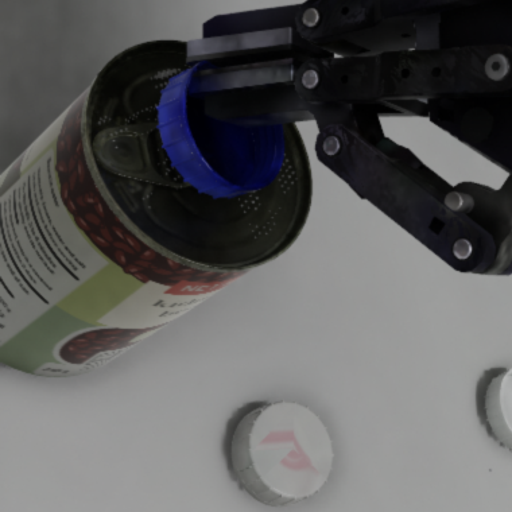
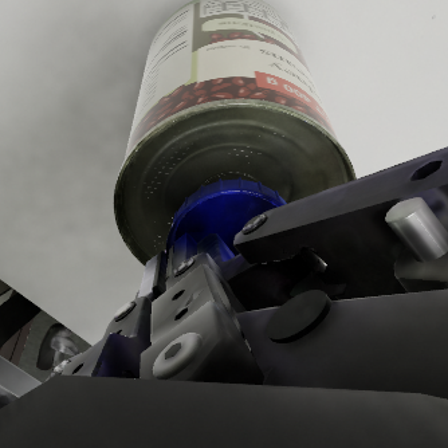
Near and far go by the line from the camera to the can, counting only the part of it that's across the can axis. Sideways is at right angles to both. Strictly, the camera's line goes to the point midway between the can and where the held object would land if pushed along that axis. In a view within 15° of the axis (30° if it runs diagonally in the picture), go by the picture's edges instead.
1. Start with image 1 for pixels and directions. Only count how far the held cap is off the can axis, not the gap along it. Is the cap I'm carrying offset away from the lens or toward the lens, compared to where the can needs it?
It's offset toward the lens.
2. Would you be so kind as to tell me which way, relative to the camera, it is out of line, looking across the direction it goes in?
Toward the camera
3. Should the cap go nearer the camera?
No
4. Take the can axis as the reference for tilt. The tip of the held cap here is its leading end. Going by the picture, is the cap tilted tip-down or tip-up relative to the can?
tip-up
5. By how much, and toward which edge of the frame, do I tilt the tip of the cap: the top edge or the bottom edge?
13° toward the bottom edge
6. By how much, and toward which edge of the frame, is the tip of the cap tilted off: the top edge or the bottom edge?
13° toward the top edge
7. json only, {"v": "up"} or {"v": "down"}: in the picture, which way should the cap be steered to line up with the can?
{"v": "down"}
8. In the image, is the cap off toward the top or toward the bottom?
Top
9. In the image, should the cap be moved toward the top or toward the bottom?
Bottom
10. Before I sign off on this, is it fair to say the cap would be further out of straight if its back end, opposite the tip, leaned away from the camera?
Yes
